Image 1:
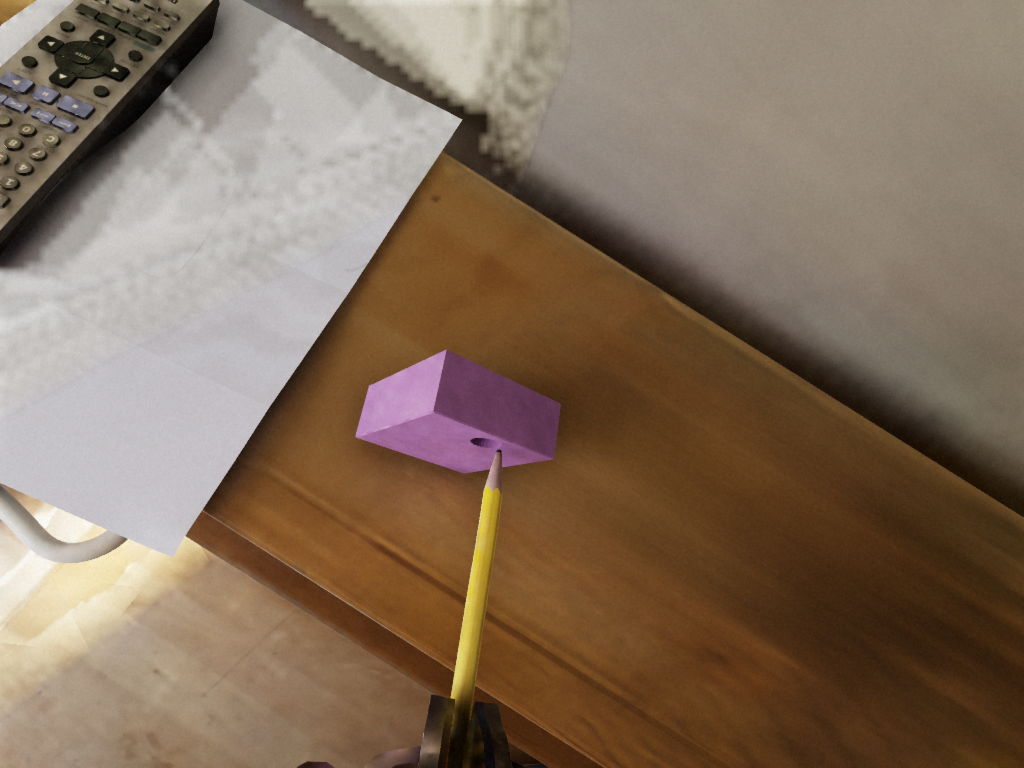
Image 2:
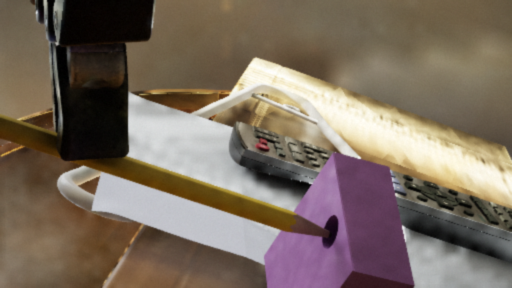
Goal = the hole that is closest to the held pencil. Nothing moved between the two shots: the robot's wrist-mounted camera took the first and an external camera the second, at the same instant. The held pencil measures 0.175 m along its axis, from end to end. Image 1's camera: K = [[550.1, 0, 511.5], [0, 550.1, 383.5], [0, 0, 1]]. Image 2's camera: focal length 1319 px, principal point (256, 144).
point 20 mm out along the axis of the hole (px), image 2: (279, 219)
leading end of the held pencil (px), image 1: (499, 449)
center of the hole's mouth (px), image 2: (330, 232)
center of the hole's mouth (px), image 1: (486, 443)

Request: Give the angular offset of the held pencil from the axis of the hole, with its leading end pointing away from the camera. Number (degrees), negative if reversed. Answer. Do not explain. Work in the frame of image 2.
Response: +1

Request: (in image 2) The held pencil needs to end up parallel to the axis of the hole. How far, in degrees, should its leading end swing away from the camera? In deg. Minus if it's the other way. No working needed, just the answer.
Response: -1
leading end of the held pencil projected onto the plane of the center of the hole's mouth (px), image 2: (335, 236)

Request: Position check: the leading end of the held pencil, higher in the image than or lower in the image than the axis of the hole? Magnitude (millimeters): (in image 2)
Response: 1.1 mm lower
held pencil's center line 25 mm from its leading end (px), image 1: (489, 514)

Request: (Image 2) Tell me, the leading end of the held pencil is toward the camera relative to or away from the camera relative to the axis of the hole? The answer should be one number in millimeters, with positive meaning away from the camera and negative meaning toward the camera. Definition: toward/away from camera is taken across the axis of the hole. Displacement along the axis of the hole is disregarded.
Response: -5.2

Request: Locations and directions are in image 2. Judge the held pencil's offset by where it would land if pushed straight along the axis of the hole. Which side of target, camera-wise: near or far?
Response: Near.
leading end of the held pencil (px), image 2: (331, 235)

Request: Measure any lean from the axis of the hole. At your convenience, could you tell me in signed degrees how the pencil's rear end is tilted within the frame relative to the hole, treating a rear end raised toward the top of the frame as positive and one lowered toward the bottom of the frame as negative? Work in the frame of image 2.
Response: +4°

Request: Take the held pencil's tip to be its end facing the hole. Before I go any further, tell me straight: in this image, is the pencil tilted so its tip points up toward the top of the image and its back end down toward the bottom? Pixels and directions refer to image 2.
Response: No
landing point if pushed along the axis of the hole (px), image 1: (499, 445)
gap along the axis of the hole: 1.4 mm
